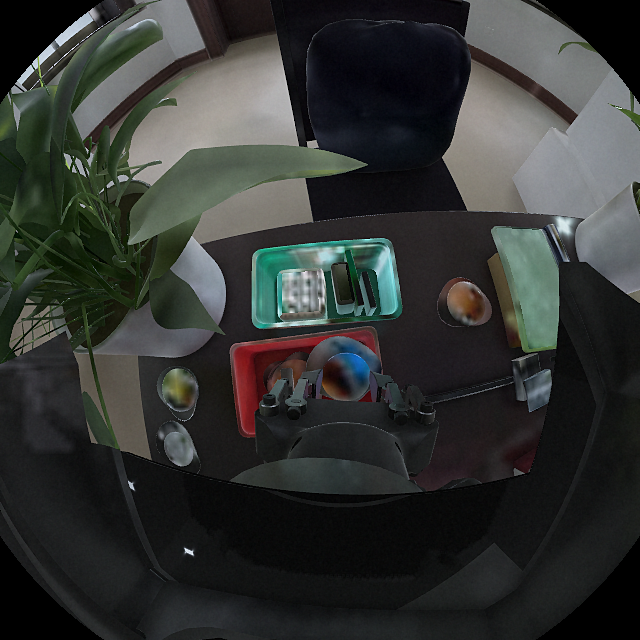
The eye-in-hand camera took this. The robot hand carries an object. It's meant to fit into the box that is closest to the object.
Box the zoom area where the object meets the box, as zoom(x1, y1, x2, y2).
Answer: zoom(150, 140, 490, 480)
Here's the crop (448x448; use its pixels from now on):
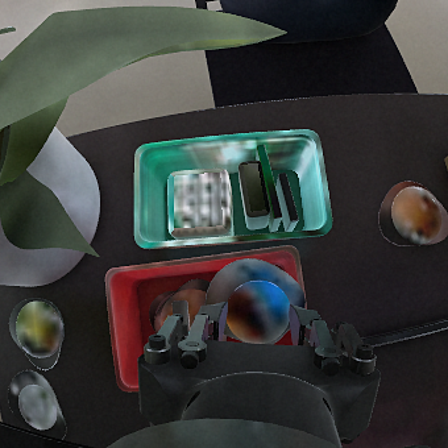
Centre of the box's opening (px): (205, 322)
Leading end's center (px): (255, 302)
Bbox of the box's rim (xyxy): [108, 248, 310, 387]
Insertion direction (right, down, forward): [0.08, 0.18, 0.98]
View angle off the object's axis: 8°
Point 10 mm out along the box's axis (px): (203, 323)

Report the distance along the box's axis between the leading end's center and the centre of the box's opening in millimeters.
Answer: Hard to tell from nearly end-on: about 0 to 17 mm. A side view would settle it.
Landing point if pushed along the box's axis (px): (255, 302)
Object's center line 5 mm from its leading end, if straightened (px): (255, 302)

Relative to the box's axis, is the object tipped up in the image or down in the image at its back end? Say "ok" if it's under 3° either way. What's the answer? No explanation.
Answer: Down

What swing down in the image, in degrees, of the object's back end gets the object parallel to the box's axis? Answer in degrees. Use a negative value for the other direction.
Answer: -8

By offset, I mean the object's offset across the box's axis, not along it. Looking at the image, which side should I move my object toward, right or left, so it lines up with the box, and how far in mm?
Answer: Left, 35.7 mm

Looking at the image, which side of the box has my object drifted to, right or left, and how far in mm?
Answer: Right, 35.7 mm

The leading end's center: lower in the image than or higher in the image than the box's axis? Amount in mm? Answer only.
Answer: 14.5 mm higher
